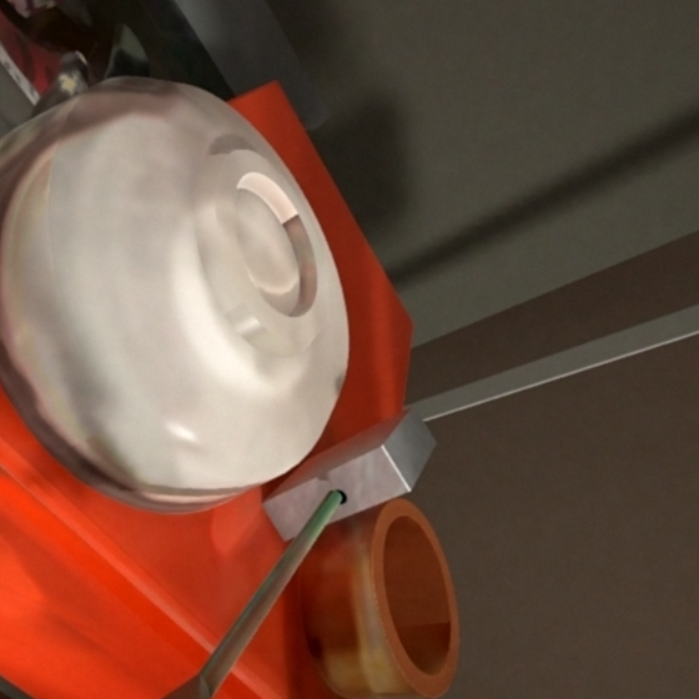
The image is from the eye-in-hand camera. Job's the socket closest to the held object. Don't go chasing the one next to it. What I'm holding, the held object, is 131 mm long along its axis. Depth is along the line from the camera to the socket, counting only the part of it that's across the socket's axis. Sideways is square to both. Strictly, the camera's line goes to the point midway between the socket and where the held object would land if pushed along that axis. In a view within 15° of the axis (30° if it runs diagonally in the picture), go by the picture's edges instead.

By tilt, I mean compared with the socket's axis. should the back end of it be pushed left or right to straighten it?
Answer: left
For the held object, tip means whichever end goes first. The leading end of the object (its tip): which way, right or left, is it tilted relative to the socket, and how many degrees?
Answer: Left, 3°
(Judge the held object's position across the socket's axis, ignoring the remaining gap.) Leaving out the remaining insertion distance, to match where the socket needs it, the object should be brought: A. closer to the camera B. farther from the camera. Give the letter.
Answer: B
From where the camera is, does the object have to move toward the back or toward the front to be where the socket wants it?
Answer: back
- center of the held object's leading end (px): (334, 496)
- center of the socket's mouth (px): (339, 497)
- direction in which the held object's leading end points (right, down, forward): [0.40, -0.33, 0.85]
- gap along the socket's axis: 7 mm
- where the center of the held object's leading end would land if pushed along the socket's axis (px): (340, 488)
